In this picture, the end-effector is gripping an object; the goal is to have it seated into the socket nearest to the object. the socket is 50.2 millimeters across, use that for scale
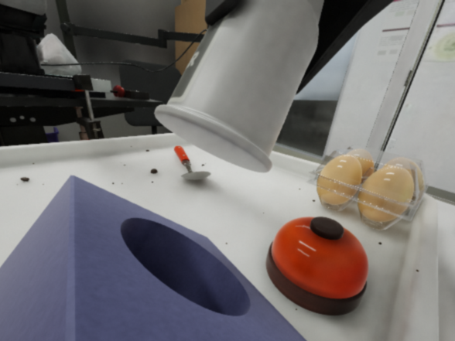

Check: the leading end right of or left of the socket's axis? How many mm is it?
Left, 16.1 mm
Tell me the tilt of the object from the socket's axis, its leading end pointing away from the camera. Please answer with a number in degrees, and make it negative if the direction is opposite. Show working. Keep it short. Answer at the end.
Leading end at (212, 147)
50 mm back along its center line: (268, 30)
If it were straight, that would be at (284, 45)
The difference has a component of 3.6 px closer to the camera
At about 2.01 px/mm, that's 3.6 / 2.01 = 1.8 mm
Its back end leans asin(1.8 / 50) = 2° that way, so its leading end points farther from the camera
Answer: 2
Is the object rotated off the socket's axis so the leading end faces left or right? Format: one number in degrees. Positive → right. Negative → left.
9
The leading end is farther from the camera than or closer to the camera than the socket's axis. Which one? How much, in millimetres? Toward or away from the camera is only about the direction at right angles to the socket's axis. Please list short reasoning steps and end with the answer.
Leading end at (212, 147), socket at (189, 259)
Gap along the axis ≈ 37.4 mm
Pushed straight in, it lands at (153, 231)
Its miss has a component of 3.8 px farther from the camera
Scale that way ≈ 0.88 px/mm
Offset = 3.8 / 0.88 = 4.3 mm
Answer: Farther, 4.3 mm
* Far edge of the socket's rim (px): (194, 241)
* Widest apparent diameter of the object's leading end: 129 px
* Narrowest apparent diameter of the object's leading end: 20 px
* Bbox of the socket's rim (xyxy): [121, 217, 250, 315]
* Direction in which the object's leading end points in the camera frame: [-0.43, 0.90, -0.03]
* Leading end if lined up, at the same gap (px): (249, 171)
